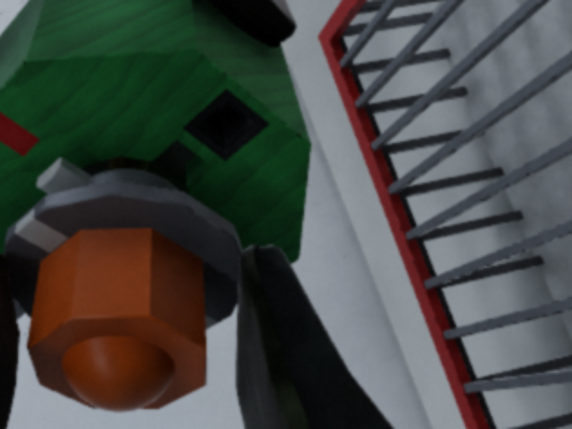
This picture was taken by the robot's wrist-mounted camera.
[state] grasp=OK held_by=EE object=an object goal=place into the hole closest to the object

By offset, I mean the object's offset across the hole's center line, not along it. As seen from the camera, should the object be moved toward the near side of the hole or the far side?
far
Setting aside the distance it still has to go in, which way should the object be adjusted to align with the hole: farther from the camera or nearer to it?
Farther
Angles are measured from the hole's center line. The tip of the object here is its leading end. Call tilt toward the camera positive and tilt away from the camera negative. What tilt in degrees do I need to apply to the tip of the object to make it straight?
-7°
